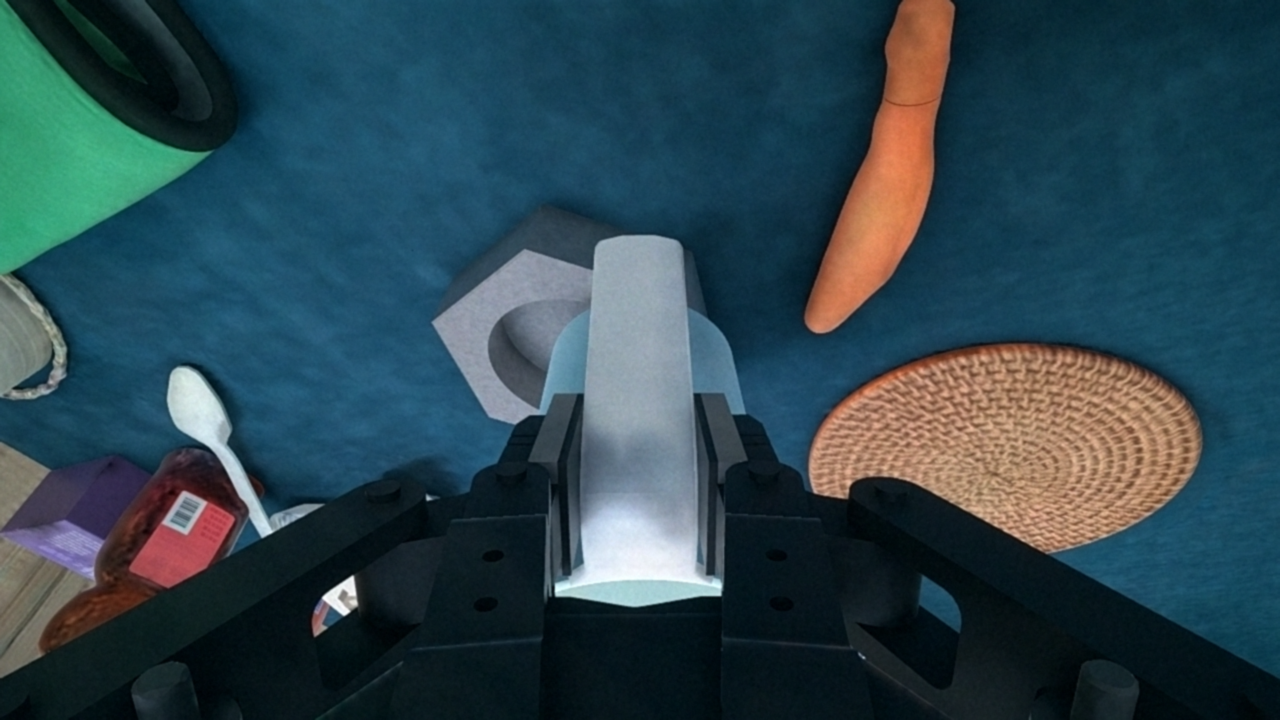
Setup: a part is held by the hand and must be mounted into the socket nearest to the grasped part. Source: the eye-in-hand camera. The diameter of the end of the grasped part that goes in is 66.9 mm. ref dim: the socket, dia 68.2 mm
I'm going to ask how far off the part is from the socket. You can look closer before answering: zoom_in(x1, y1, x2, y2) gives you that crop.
zoom_in(330, 180, 870, 720)
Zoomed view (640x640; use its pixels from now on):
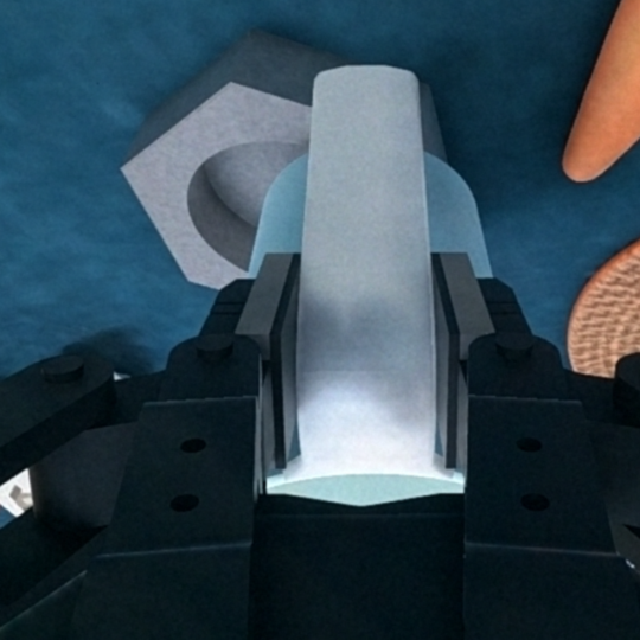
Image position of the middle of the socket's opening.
(290, 220)
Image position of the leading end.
(369, 216)
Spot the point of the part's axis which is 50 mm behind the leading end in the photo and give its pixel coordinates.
(369, 352)
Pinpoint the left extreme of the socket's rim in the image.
(186, 196)
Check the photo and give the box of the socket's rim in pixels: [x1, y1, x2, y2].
[187, 141, 395, 287]
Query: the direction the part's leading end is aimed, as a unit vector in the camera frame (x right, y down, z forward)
[0.00, -0.71, 0.70]
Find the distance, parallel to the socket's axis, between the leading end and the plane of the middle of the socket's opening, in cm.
0.62 cm
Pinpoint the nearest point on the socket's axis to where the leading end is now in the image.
(286, 235)
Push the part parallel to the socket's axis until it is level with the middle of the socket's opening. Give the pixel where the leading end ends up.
(372, 201)
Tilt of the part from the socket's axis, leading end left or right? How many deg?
Left, 7.4°
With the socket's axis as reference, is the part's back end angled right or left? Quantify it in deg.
Right, 7.4°
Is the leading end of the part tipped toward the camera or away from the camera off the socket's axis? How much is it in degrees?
Away, 3.1°
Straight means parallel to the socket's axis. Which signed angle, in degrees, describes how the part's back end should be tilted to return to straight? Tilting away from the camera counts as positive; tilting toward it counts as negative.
+3.1°
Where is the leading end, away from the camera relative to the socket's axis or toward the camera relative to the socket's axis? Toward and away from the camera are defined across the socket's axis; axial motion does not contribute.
Toward
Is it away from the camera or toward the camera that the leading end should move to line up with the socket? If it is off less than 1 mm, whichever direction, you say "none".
Away
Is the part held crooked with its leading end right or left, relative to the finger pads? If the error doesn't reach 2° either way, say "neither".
neither
